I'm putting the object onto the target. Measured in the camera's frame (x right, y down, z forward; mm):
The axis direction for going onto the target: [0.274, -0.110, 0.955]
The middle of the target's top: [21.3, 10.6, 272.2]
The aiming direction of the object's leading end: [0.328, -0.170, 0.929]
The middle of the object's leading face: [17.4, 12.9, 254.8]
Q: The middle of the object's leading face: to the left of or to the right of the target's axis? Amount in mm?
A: Right, 1.0 mm
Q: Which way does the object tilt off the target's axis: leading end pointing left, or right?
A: Right
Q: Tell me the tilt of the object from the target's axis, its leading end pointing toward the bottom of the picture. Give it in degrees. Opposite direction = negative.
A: -4
